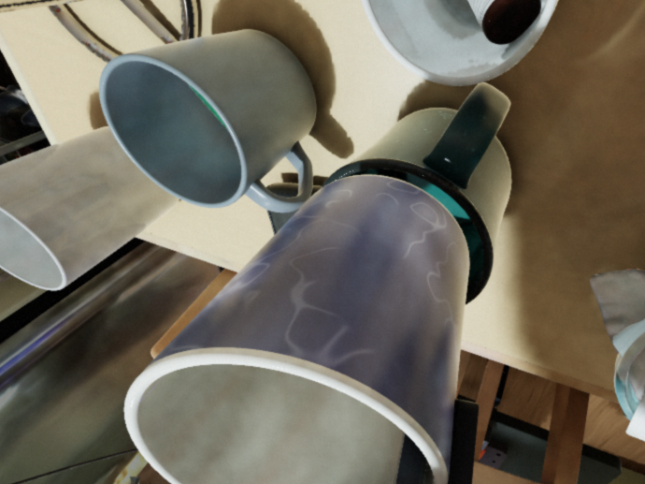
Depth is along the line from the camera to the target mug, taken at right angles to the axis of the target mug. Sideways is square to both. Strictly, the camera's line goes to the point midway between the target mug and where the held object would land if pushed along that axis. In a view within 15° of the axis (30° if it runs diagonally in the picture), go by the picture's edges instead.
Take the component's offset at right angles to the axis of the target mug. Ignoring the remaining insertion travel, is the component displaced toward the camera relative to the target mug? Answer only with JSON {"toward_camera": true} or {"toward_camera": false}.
{"toward_camera": true}

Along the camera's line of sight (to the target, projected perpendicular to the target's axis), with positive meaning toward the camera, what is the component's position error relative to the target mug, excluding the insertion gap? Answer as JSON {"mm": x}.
{"mm": 30}

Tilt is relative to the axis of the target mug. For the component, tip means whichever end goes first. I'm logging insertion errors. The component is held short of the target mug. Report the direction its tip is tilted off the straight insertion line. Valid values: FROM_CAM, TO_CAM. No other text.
FROM_CAM

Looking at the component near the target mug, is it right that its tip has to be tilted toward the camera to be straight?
Yes

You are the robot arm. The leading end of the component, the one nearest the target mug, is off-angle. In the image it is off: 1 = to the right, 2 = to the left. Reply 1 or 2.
2

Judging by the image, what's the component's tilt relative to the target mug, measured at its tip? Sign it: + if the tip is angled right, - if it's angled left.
-5°

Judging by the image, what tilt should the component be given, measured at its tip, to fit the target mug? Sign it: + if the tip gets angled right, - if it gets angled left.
5°
